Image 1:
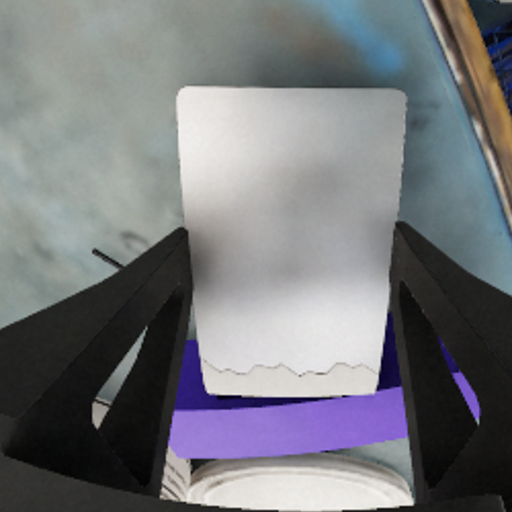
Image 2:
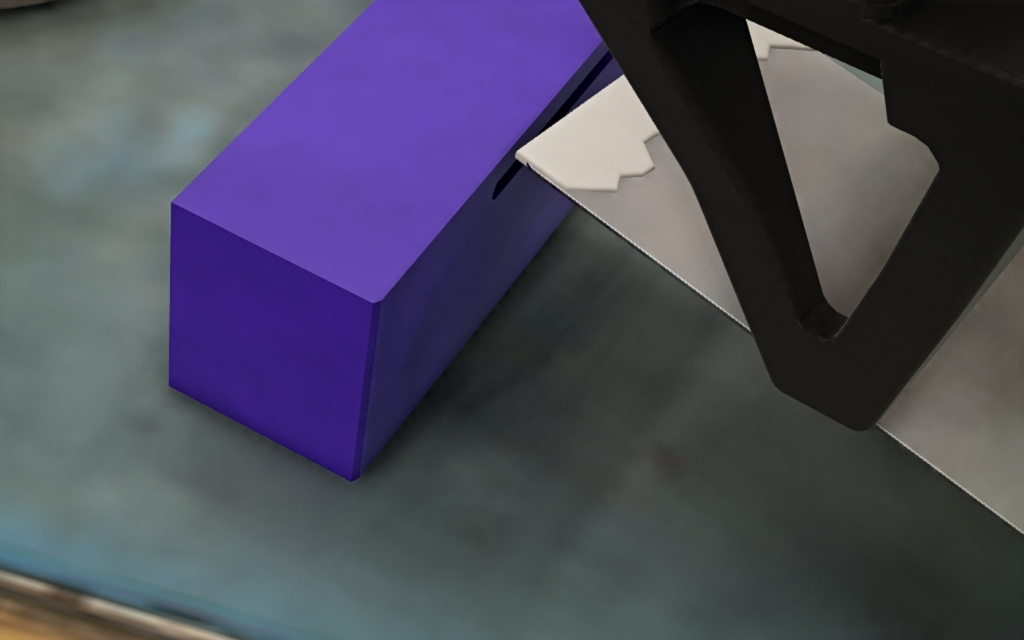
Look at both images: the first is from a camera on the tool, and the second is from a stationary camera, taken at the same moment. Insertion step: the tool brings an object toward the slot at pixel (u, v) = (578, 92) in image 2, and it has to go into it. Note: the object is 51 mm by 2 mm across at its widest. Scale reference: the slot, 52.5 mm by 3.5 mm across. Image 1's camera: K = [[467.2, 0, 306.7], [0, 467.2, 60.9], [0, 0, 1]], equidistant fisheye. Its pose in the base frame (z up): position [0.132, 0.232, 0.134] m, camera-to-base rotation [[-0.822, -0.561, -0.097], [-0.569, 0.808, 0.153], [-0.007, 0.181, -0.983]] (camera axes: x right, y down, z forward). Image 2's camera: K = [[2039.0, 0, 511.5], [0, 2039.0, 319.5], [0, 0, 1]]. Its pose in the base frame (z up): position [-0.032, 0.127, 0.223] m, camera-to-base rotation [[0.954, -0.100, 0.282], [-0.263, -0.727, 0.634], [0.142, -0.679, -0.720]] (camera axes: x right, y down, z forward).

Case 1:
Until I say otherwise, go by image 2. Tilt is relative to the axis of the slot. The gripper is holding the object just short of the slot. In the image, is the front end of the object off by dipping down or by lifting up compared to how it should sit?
up

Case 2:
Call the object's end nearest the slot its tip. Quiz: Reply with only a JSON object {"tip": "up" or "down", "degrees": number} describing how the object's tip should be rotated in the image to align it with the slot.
{"tip": "down", "degrees": 10}

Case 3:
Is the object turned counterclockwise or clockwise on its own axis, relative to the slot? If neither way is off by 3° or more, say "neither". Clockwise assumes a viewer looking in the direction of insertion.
neither

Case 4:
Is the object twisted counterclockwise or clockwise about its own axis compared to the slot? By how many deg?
Counterclockwise, 1°

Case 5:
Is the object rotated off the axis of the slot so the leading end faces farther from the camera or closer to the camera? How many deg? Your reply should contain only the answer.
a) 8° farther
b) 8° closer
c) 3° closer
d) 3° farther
a

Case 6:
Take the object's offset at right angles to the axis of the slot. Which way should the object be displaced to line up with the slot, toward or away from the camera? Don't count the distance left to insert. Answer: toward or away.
away

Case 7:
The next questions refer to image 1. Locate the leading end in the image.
(290, 395)

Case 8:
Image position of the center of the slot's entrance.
(295, 389)

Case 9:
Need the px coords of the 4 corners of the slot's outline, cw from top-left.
(217, 392), (376, 373), (378, 380), (216, 400)

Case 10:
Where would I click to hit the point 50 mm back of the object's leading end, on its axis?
(290, 262)

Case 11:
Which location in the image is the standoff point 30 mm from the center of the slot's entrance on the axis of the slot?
(272, 326)

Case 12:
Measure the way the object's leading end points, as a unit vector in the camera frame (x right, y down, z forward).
[-0.02, 0.99, 0.13]

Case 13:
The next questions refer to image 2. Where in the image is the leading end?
(629, 72)

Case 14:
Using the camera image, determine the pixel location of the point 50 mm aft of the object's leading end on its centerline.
(913, 273)

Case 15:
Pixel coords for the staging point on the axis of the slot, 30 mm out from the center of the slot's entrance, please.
(763, 177)

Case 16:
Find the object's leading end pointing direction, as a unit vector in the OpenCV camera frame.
[-0.74, -0.58, 0.34]

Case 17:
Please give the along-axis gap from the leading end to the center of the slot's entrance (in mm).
7 mm

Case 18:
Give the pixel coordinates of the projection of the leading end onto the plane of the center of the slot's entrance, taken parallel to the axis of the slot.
(586, 52)

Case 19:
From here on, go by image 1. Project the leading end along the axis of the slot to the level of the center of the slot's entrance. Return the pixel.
(296, 408)
